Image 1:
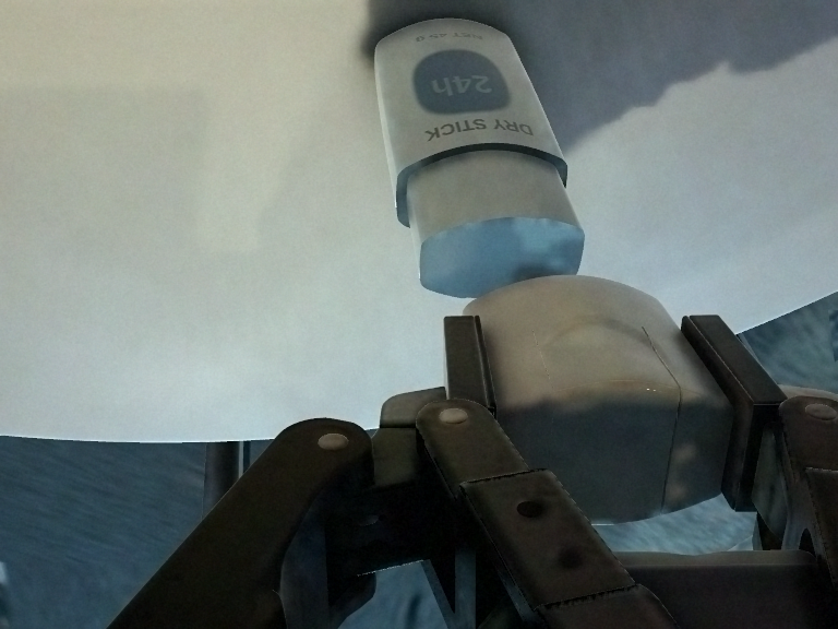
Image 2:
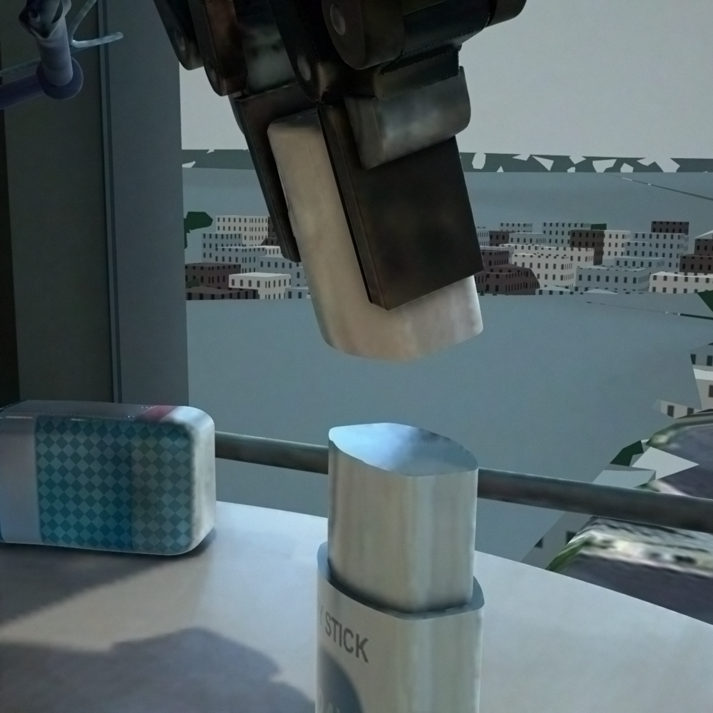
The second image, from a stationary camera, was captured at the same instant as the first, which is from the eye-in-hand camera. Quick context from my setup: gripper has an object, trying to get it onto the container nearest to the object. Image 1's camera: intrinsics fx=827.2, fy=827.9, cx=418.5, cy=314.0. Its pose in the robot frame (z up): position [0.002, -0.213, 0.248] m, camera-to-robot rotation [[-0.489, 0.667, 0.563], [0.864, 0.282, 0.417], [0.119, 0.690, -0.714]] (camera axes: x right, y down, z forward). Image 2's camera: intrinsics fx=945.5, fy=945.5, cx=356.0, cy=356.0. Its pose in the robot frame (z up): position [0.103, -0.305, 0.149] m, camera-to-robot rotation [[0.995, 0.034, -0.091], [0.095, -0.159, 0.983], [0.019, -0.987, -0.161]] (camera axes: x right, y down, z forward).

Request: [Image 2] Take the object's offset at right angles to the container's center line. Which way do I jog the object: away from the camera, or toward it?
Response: toward
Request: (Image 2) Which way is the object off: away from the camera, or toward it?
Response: away
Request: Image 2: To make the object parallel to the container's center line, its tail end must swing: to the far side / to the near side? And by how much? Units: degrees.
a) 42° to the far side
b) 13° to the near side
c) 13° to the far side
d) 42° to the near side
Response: c
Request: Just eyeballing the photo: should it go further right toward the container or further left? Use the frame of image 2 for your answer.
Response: It should go further right.
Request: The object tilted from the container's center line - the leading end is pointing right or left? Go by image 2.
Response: Right
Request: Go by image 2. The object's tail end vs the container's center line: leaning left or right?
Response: Left
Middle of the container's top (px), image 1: (502, 260)
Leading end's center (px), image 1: (561, 337)
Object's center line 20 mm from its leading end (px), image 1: (579, 383)
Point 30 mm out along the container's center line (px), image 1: (529, 351)
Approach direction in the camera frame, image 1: [-0.12, -0.69, 0.71]
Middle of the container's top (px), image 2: (399, 445)
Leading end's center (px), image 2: (397, 324)
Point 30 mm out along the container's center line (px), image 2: (403, 298)
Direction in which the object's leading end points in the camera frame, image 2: [0.23, 0.91, 0.36]
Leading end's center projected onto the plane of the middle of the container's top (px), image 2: (394, 433)
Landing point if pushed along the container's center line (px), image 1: (537, 267)
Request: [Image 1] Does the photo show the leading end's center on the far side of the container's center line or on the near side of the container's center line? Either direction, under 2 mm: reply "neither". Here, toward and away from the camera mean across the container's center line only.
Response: Far side
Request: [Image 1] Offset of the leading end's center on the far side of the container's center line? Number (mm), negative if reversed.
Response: 5.9
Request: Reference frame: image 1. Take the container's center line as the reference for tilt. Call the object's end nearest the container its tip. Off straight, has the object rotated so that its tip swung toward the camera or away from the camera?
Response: Away from the camera
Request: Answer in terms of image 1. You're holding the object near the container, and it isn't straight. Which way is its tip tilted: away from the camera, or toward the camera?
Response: away
